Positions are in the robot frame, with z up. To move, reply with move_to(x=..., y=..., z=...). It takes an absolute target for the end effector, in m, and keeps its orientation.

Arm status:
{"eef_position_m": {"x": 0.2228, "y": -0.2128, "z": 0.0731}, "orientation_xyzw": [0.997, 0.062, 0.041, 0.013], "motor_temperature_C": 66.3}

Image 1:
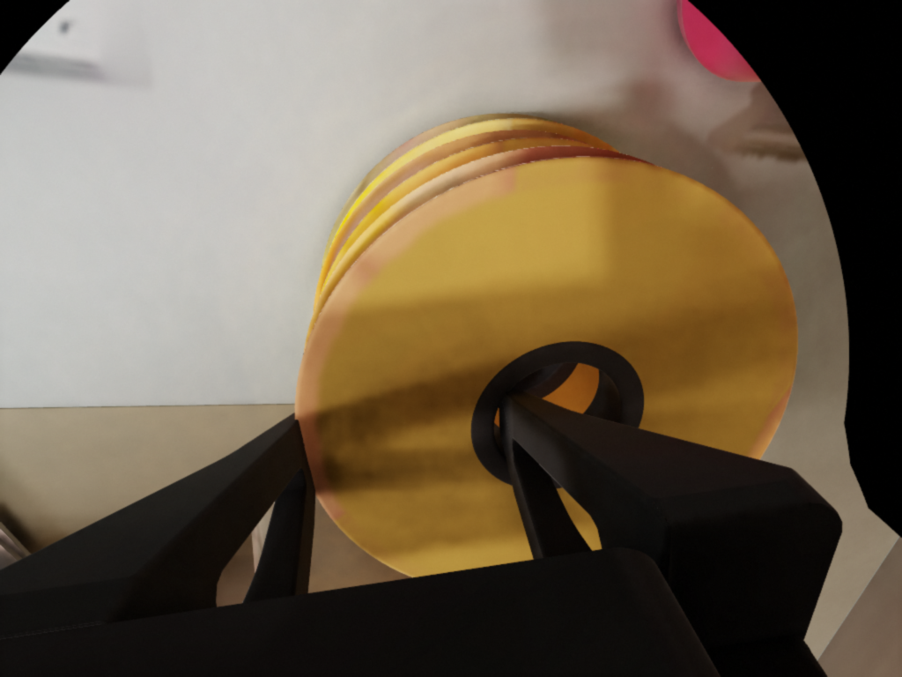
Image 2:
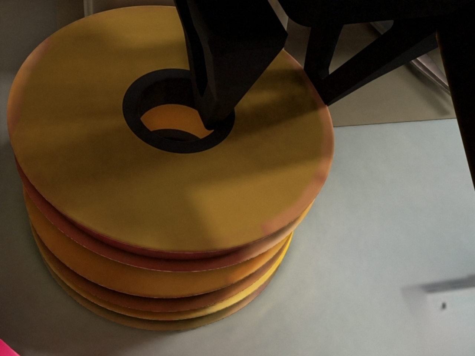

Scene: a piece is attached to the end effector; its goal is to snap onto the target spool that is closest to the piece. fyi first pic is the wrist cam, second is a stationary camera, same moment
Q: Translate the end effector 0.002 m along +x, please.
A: move_to(x=0.2248, y=-0.2128, z=0.0731)
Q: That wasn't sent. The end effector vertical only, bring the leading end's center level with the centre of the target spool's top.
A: move_to(x=0.2228, y=-0.2128, z=0.0500)
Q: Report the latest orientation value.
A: [0.997, 0.062, 0.041, 0.013]
